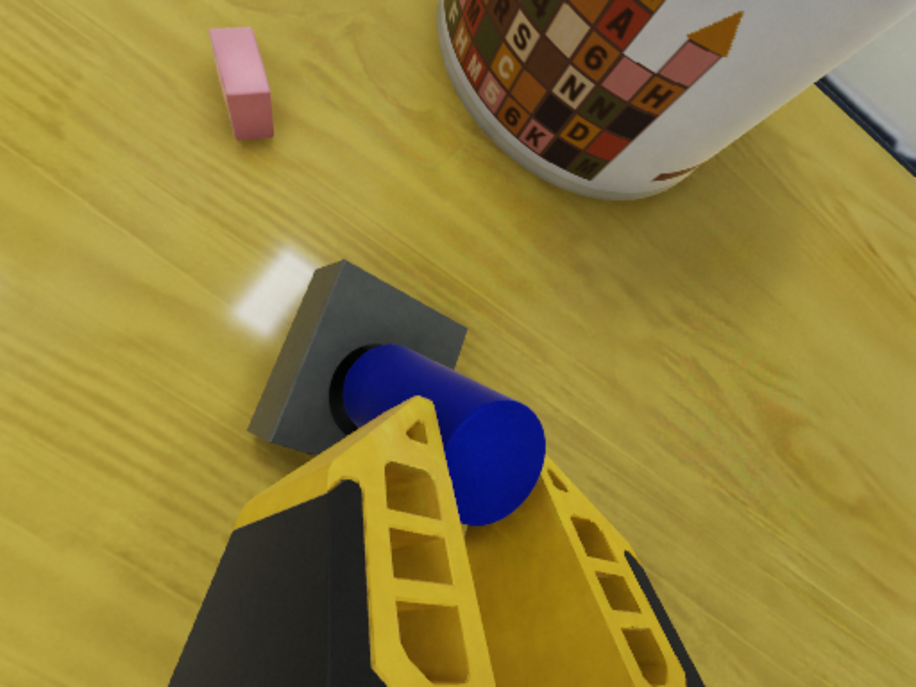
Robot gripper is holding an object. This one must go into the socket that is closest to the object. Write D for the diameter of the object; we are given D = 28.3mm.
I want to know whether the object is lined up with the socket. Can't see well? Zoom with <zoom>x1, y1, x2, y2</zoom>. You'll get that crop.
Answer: <zoom>300, 250, 580, 530</zoom>
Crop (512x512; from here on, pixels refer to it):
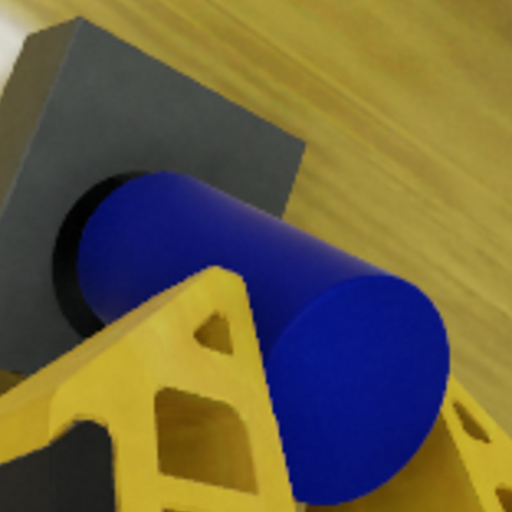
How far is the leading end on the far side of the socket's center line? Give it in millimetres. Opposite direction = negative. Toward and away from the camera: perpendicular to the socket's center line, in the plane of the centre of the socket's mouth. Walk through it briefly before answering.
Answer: Leading end at (157, 253), socket at (139, 262)
Gap along the axis ≈ 4.9 mm
Pushed straight in, it lands at (143, 251)
Its miss has a component of 2.5 px to the far side
Scale that way ≈ 5.19 px/mm
Offset = 2.5 / 5.19 = 0.5 mm
=> 0.5
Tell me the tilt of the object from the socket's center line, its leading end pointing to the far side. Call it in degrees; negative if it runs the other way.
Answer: 2
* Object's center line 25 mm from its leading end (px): (226, 301)
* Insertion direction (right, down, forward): [-0.60, 0.01, 0.80]
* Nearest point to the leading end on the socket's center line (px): (152, 264)
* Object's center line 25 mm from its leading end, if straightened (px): (239, 263)
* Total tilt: 13°
